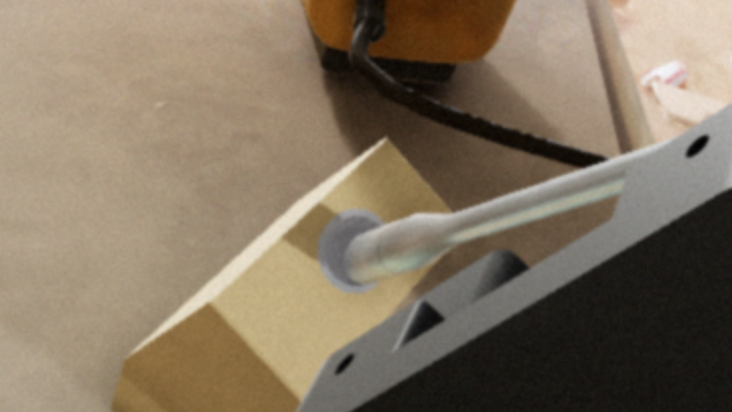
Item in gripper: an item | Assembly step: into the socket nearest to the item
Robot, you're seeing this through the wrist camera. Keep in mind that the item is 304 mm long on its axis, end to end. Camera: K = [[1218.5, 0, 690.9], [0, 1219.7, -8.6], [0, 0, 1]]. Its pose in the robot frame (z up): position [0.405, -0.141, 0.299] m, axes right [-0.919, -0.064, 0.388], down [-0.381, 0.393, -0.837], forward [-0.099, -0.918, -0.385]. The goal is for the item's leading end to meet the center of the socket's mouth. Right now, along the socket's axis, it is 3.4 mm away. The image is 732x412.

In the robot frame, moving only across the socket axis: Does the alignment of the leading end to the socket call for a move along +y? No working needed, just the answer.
no

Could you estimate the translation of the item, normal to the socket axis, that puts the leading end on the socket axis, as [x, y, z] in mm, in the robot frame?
[2.5, -1.7, 1.8]

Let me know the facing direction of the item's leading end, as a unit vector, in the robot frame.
[0.40, -0.47, -0.78]

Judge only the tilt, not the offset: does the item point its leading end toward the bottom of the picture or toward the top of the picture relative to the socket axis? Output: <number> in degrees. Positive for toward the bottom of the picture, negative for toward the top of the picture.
-6

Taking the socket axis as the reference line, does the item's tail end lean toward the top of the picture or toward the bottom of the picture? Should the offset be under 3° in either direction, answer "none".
down

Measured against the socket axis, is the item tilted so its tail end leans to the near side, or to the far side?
near side

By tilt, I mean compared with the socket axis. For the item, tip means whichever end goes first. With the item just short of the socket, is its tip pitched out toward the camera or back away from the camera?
Back away from the camera

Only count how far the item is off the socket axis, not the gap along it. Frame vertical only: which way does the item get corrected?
Toward the top

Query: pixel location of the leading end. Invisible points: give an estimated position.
(367, 258)

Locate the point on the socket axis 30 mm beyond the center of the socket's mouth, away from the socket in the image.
(412, 215)

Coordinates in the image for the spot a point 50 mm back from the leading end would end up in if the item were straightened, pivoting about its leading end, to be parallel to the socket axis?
(465, 197)

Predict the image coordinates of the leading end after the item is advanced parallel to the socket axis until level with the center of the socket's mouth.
(361, 261)
